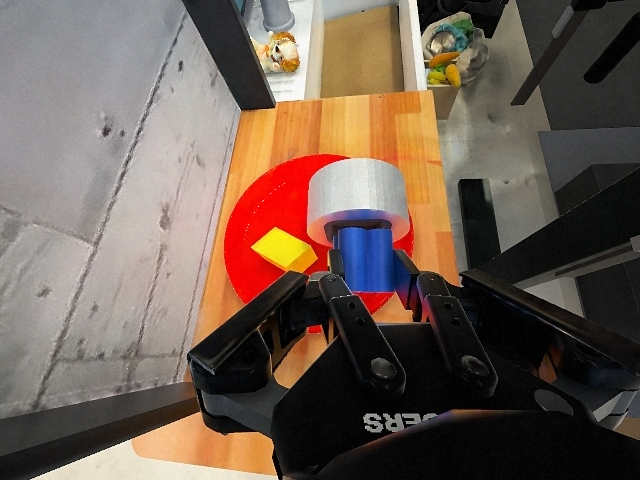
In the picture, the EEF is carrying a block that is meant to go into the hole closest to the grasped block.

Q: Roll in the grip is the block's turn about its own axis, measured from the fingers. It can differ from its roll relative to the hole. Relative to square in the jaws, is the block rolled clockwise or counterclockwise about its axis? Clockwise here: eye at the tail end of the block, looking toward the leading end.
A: clockwise
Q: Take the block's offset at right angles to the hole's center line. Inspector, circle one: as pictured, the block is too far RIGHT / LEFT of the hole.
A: Right
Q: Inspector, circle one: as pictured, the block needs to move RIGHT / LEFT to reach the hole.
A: Left
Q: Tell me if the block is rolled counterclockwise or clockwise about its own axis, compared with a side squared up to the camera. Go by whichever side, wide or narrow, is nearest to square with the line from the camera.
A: clockwise
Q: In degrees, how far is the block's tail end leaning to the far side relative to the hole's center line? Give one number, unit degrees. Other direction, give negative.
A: 9
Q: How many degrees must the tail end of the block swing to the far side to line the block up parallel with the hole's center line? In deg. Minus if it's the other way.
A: -9
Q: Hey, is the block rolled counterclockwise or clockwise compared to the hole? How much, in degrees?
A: 15 degrees clockwise
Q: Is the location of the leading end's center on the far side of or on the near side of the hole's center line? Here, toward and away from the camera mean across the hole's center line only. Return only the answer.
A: near side
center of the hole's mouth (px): (357, 233)
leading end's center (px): (361, 234)
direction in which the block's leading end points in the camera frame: [0.01, -0.98, 0.20]
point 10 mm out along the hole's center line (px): (357, 246)
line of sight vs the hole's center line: 68 degrees
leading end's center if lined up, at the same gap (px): (357, 239)
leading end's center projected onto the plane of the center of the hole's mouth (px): (361, 228)
